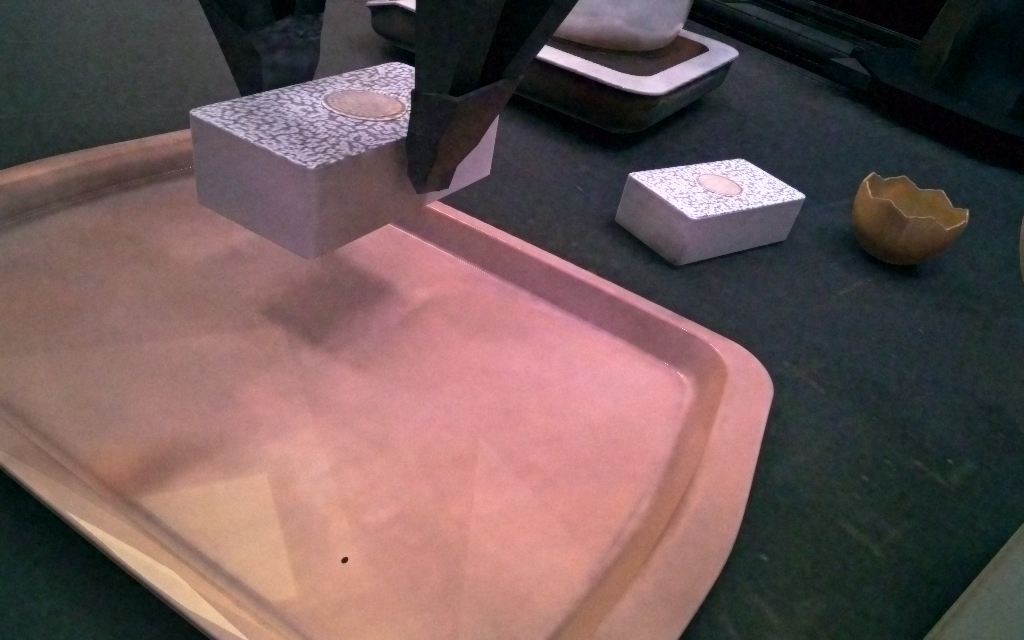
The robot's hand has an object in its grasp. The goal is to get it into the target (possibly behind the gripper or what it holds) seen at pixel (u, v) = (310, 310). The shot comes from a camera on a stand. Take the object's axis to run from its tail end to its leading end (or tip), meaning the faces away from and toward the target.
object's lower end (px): (359, 185)
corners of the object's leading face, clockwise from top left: (192, 201), (392, 131), (493, 173), (310, 263)
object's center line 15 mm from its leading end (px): (361, 129)
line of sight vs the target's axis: 53.6°
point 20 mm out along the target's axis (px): (312, 245)
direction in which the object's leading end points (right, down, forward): [-0.17, 0.81, 0.56]
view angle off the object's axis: 64.3°
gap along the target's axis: 31.3 mm
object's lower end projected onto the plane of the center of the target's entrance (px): (351, 287)

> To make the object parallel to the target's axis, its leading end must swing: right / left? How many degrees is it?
left, 1.3°

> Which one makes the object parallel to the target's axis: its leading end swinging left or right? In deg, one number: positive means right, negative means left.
-1.3

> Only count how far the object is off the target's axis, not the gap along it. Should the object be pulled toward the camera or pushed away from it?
pulled

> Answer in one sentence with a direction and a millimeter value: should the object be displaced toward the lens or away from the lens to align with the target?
It should be displaced 11.9 mm toward the lens.

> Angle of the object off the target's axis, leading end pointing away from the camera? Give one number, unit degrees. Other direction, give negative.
-1.0
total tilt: 1.6°
